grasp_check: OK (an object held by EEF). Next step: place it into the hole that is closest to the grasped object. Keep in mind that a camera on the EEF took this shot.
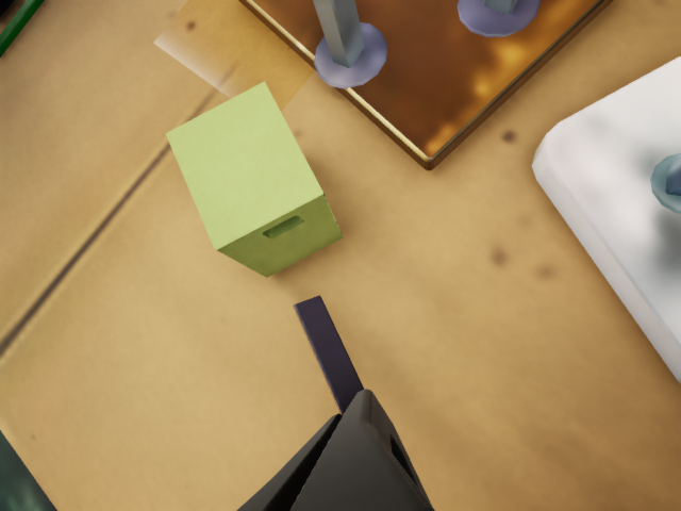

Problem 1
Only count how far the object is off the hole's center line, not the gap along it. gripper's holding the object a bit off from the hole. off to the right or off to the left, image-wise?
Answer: to the left
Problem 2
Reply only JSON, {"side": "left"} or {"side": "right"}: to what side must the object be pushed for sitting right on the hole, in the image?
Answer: {"side": "right"}
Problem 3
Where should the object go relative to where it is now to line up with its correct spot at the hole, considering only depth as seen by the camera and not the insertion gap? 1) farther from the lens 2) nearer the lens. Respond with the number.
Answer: 1
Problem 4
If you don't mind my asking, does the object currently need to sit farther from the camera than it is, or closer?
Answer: farther
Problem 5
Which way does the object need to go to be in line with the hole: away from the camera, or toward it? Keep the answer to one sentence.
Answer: It needs to go away from the camera.
